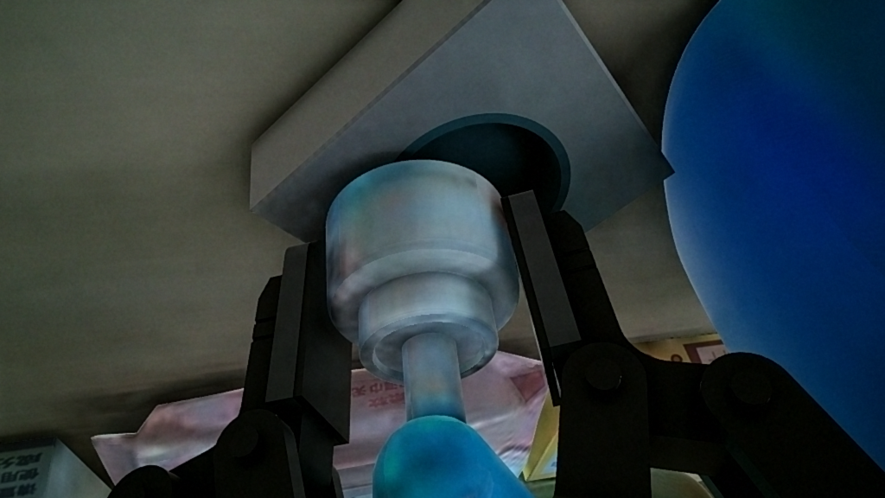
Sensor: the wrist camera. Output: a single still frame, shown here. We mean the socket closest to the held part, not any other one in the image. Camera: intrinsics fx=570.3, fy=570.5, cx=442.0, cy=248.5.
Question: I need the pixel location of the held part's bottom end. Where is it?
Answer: [417, 227]
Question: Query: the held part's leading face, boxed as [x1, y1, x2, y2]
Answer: [325, 158, 506, 282]
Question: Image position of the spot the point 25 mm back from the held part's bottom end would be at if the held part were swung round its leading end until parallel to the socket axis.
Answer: [440, 315]
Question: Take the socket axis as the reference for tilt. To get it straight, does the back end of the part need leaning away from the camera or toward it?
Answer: Toward the camera
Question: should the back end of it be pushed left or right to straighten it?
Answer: right
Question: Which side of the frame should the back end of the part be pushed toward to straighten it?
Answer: Right
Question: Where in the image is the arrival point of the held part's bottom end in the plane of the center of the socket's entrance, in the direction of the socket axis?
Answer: [413, 213]
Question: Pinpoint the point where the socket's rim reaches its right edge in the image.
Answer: [561, 171]
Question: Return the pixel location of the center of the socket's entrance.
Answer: [475, 199]
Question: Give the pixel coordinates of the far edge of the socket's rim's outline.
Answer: [490, 256]
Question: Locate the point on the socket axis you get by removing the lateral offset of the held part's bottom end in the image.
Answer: [481, 214]
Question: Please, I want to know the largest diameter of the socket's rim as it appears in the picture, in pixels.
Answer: 180 px
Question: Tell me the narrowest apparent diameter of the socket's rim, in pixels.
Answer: 131 px
